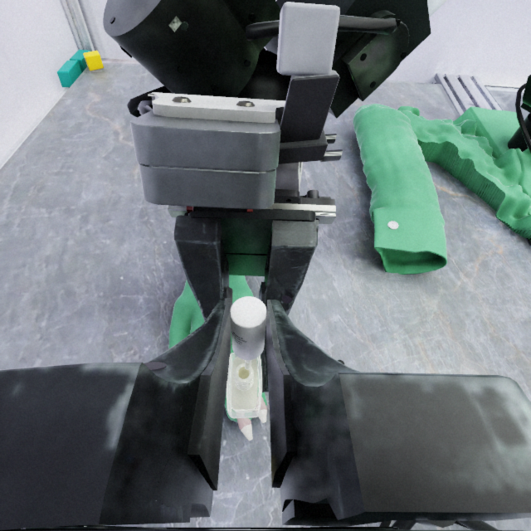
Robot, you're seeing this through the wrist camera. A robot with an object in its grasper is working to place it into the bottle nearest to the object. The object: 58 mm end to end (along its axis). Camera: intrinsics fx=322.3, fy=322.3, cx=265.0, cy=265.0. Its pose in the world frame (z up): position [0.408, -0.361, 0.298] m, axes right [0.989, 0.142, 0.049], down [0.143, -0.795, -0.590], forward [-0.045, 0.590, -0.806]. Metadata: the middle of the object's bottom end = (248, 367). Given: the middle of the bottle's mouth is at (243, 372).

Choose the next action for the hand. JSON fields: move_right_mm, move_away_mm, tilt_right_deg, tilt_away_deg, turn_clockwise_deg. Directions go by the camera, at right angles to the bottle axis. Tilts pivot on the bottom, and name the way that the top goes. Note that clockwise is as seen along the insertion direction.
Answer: {"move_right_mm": -2.3, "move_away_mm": 0.0, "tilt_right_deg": 0, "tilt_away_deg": -4, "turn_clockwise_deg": 0}
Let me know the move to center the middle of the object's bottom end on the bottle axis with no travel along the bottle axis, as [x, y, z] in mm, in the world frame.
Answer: [-2.3, -0.4, 0.0]
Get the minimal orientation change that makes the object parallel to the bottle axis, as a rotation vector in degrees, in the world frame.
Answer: [4, 1, 0]
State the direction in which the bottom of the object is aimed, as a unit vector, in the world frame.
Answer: [0.02, -0.07, -1.00]
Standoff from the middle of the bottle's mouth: 0.8 cm
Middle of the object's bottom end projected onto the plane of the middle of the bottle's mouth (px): (248, 372)
